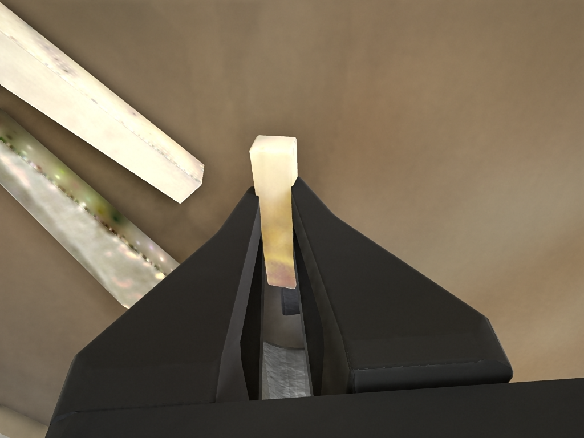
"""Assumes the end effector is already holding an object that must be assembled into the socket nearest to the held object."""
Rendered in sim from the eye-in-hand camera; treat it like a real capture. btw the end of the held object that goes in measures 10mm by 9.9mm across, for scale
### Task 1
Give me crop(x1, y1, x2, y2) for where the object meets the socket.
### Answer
crop(170, 170, 390, 390)
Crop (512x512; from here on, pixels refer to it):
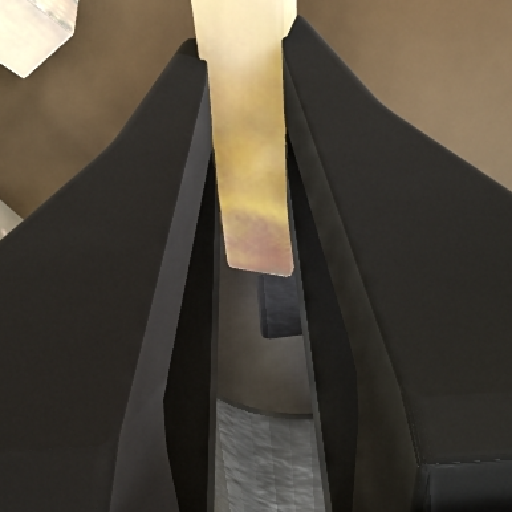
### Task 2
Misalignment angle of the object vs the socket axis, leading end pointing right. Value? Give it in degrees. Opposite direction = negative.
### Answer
0
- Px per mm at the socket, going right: 6.7
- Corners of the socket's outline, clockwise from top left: (255, 273), (342, 264), (354, 330), (261, 339)
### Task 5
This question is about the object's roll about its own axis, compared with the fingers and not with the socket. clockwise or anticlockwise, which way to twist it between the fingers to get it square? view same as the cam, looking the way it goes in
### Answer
anticlockwise
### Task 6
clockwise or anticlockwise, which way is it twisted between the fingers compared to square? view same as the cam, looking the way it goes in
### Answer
clockwise
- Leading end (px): (266, 253)
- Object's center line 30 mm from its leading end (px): (253, 66)
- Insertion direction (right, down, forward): [0.05, 0.82, 0.56]
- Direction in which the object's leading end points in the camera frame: [0.04, 0.84, 0.55]
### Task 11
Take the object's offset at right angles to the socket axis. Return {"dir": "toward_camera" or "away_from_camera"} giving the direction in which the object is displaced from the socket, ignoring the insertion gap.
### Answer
{"dir": "toward_camera"}
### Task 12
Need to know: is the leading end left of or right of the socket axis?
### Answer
Left
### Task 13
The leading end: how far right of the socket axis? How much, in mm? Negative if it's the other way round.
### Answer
-4.8
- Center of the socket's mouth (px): (303, 300)
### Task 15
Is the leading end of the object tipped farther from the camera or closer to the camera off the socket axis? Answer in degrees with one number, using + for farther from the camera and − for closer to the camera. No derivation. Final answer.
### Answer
-1
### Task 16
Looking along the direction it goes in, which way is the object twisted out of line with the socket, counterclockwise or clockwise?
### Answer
It's twisted 13° clockwise out of line.
